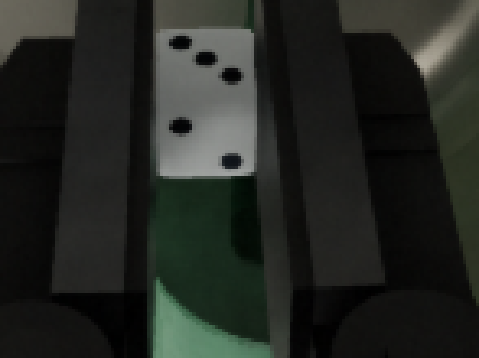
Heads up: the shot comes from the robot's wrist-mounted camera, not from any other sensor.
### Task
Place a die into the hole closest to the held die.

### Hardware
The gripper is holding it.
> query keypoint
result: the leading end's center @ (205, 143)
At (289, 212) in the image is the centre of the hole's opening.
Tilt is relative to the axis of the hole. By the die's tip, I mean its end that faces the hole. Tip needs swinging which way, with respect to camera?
Away from the camera.
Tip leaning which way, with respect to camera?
Toward the camera.
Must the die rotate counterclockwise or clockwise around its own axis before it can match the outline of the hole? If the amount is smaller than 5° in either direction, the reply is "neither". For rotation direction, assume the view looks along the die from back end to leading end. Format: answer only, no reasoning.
neither
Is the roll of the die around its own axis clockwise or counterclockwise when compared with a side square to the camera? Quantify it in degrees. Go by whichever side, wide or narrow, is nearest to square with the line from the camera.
Counterclockwise, 1°
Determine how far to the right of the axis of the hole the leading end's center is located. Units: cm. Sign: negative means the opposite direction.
-0.9
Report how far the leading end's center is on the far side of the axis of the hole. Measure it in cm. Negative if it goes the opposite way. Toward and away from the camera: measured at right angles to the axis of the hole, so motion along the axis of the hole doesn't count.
-0.3
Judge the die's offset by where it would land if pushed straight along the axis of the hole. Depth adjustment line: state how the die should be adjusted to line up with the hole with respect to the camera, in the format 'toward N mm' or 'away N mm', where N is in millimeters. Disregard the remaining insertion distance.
away 3 mm
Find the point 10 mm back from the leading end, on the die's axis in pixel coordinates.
(205, 68)
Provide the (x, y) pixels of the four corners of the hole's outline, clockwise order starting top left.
(229, 167), (343, 165), (353, 260), (232, 263)
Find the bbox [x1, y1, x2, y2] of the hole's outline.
[229, 165, 353, 263]
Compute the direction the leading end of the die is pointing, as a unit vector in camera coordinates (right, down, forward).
[-0.03, 0.83, 0.55]
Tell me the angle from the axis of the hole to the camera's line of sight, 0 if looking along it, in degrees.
38°
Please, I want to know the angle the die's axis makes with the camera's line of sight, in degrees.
44°
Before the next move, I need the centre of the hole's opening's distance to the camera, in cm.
16.7 cm
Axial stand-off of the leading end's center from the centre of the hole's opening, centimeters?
1.4 cm
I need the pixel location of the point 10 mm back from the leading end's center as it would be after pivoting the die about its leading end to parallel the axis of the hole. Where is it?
(205, 73)
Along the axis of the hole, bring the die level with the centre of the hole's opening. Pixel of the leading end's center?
(205, 233)
